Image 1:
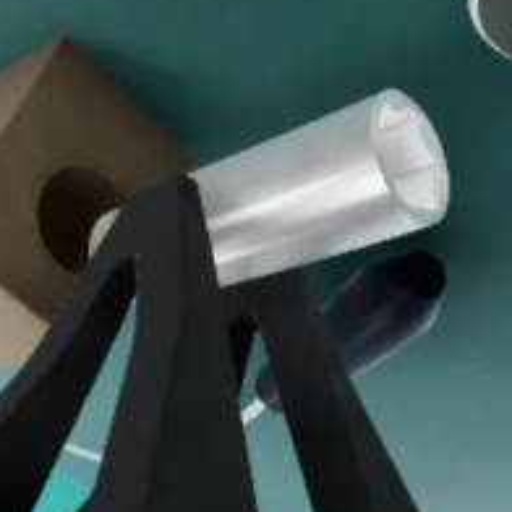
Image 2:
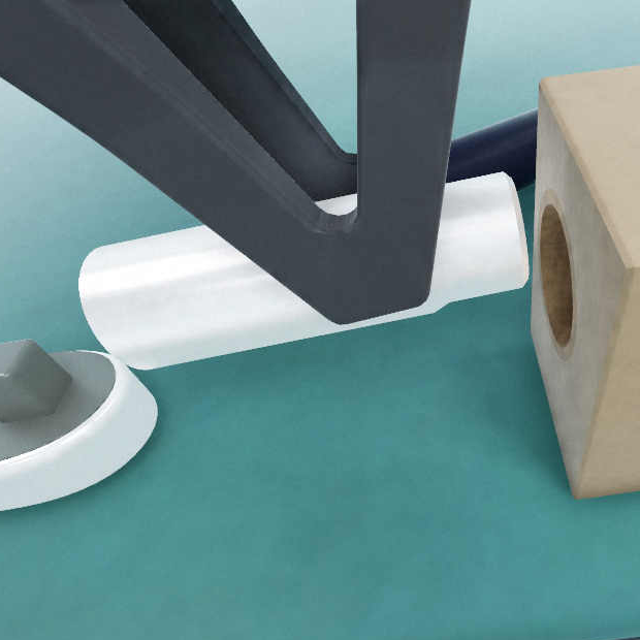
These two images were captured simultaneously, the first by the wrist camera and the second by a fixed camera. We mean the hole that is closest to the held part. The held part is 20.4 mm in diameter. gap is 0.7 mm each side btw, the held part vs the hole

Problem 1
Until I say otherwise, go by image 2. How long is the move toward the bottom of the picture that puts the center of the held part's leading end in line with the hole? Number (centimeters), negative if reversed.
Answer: 0.79

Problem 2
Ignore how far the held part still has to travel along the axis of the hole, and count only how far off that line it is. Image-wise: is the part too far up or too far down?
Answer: Too far up

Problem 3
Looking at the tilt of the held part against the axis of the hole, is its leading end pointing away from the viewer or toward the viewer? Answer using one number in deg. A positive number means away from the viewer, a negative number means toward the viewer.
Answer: -2

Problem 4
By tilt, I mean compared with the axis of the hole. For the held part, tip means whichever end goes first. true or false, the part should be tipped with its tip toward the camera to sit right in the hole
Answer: false

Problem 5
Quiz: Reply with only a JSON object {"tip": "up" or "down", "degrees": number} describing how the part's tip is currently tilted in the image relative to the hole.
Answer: {"tip": "up", "degrees": 4}

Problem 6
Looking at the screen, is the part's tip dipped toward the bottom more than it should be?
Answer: No

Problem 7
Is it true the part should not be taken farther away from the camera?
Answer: Yes

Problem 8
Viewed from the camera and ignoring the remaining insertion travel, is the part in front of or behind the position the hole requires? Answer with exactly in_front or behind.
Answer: behind
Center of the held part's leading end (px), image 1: (123, 257)
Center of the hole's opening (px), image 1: (84, 220)
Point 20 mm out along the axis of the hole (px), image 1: (152, 201)
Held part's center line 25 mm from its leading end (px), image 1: (217, 226)
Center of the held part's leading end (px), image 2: (518, 230)
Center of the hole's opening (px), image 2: (554, 277)
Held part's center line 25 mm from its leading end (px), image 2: (365, 261)
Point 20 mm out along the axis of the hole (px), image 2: (425, 295)
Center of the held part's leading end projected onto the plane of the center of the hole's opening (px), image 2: (543, 227)
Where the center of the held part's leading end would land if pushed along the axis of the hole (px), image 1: (110, 259)

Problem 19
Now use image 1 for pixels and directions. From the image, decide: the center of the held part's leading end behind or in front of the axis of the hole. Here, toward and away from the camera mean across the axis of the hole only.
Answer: Behind
